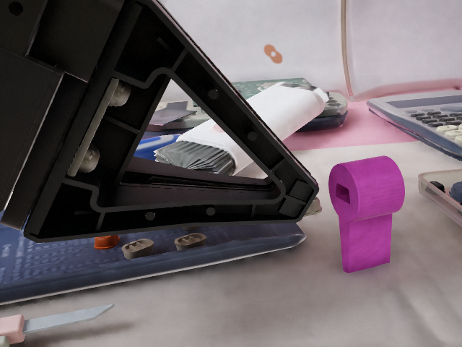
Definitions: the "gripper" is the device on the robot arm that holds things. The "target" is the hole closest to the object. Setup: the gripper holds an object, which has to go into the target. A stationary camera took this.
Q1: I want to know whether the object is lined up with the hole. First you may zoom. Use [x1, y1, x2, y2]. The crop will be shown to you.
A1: [270, 150, 370, 250]
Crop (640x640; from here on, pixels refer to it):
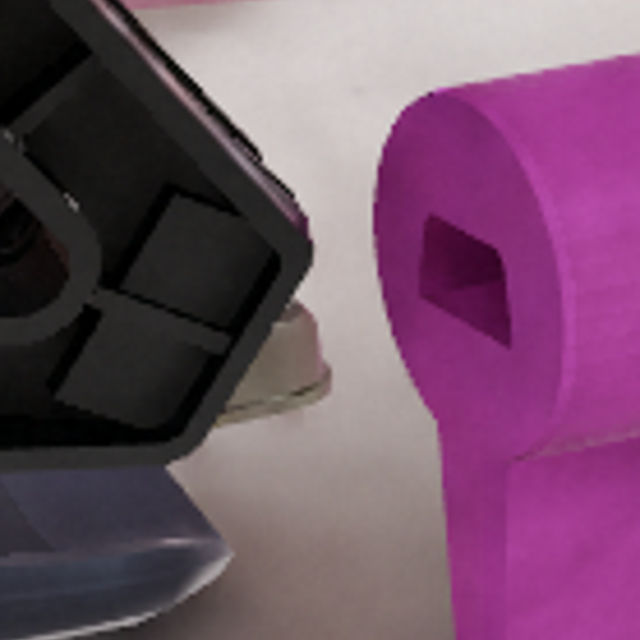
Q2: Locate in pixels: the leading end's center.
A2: (315, 330)
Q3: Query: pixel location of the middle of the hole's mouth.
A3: (464, 277)
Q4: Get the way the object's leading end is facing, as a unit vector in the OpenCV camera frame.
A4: [0.94, -0.19, 0.28]
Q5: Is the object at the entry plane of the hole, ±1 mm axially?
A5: No
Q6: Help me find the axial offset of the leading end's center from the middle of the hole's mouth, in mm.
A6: 6.2 mm
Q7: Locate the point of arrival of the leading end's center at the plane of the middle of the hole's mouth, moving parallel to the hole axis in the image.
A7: (422, 308)
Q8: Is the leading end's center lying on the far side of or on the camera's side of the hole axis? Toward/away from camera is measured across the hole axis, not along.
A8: Far side
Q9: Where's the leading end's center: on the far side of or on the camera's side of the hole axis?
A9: Far side
